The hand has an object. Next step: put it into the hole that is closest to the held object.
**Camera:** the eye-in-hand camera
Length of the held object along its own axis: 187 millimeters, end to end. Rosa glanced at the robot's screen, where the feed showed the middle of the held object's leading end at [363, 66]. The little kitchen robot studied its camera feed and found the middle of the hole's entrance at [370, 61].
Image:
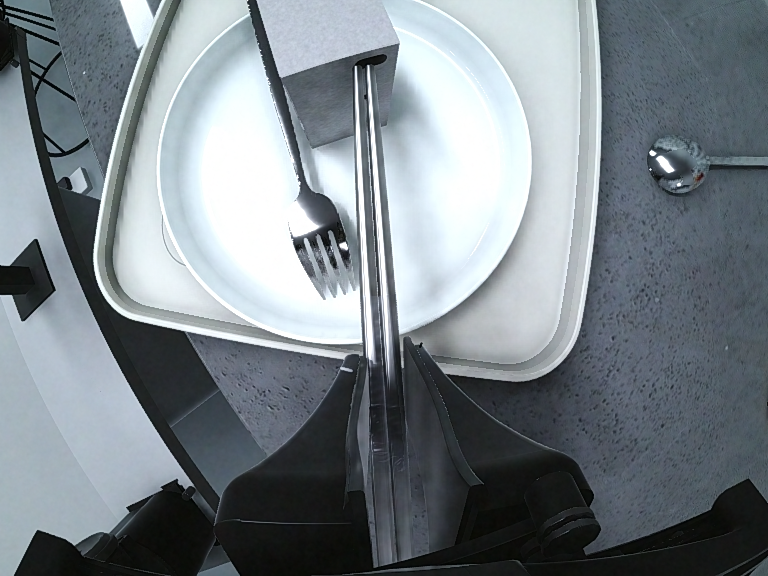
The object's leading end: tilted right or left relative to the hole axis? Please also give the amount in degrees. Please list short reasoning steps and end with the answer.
Leading end at [363, 66]
50 mm back along its center line: [372, 214]
If it were straight, that would be at [415, 206]
The difference has a component of 42.7 px left
At about 3.31 px/mm, that's 42.7 / 3.31 = 12.9 mm
Its back end leans asin(12.9 / 50) = 15° that way, so its leading end points right
So: Right, 15 degrees

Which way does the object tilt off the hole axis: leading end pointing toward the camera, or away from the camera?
Away

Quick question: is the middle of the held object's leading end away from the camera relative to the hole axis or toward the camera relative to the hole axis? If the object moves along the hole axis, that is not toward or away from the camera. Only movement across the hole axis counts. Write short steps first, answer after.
Leading end at [363, 66], hole at [370, 61]
Gap along the axis ≈ 1.7 mm
Pushed straight in, it lands at [361, 62]
Its miss has a component of 2.8 px toward the camera
Scale that way ≈ 1.37 px/mm
Offset = 2.8 / 1.37 = 2.0 mm
So: Toward
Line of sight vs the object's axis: 62 degrees
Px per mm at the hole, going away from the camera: 1.4
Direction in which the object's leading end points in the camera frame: [-0.06, -1.00, -0.06]
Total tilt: 15 degrees
